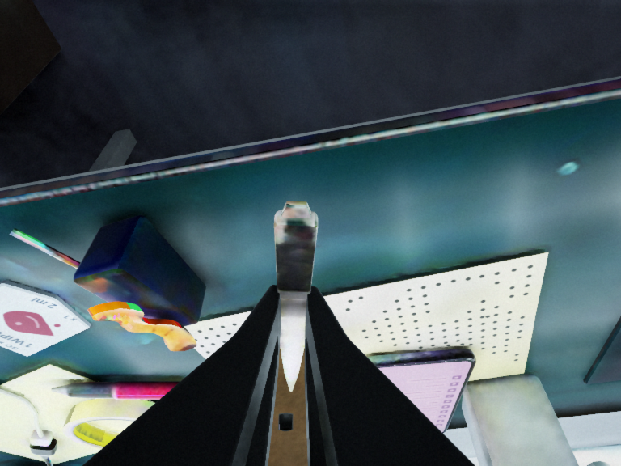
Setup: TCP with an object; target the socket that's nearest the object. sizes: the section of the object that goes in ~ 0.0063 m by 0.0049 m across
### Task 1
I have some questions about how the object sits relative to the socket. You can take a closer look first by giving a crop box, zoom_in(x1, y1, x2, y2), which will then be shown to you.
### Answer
zoom_in(210, 340, 330, 460)
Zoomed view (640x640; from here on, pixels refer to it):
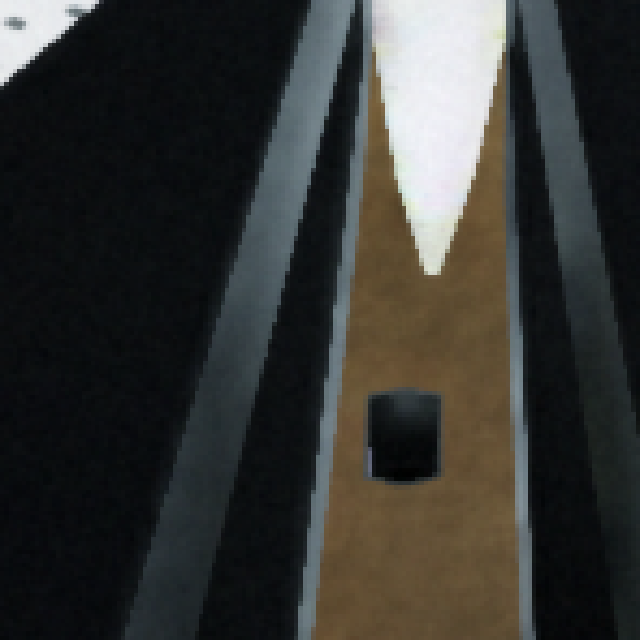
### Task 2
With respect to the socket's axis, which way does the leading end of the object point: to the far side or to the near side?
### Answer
Far side
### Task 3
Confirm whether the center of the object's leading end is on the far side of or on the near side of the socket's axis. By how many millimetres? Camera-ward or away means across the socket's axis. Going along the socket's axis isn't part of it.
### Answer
14 mm to the far side
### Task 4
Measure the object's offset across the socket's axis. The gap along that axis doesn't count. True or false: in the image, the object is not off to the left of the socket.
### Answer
True
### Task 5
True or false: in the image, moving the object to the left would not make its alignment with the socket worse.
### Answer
True
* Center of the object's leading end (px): [433, 239]
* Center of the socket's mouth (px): [403, 436]
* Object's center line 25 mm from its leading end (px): [436, 162]
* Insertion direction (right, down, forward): [-0.06, 0.71, 0.70]
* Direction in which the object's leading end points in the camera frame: [-0.05, 0.59, 0.81]
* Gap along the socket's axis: 12 mm
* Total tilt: 9°
